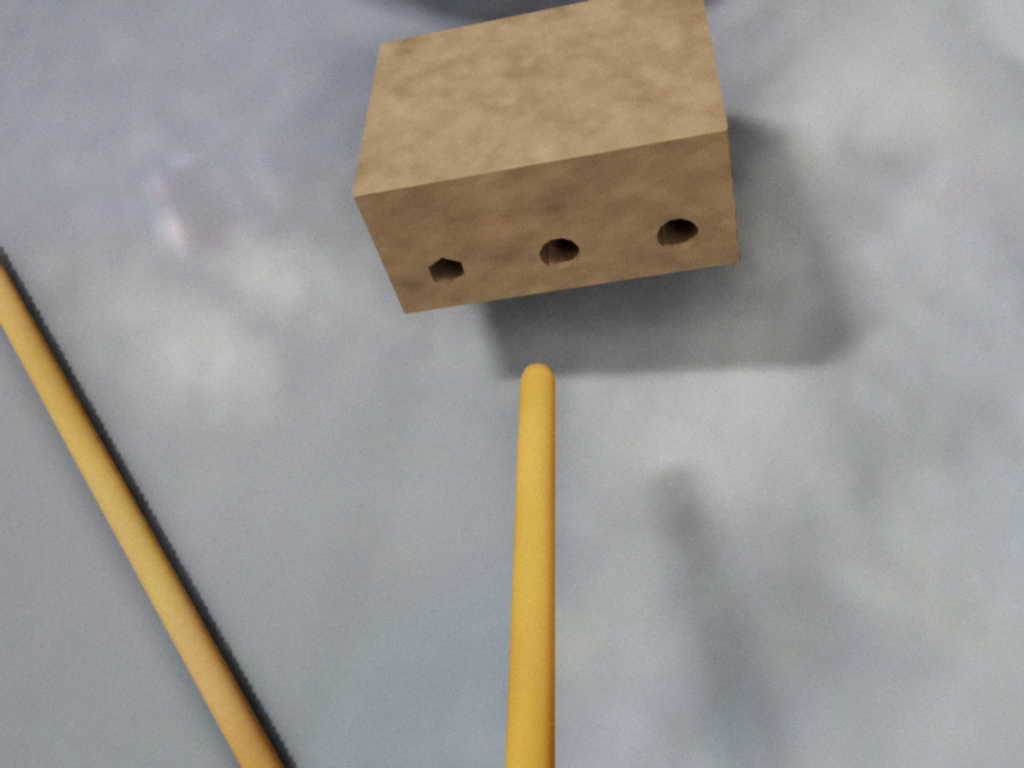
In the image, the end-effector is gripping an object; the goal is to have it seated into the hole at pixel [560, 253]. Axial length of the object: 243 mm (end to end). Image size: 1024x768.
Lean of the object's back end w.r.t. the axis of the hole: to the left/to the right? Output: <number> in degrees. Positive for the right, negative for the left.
-0.7
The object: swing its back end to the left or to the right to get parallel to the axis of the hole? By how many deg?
right, 0.7°
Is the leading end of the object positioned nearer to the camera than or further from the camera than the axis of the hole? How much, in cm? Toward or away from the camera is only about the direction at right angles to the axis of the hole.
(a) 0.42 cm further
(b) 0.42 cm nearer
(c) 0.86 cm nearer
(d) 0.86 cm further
d
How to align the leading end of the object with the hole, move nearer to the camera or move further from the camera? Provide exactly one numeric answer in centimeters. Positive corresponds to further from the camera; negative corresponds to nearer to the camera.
-0.86
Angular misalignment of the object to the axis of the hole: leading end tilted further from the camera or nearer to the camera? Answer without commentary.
nearer
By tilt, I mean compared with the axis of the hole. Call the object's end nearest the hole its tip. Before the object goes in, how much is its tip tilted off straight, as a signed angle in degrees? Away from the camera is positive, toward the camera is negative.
-1.5°
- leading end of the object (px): (537, 372)
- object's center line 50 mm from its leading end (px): (532, 616)
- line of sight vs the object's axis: 49.8°
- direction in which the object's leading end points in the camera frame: [0.03, -0.77, 0.64]
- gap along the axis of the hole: 2.33 cm
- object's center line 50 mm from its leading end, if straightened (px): (536, 611)
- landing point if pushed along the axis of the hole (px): (538, 286)
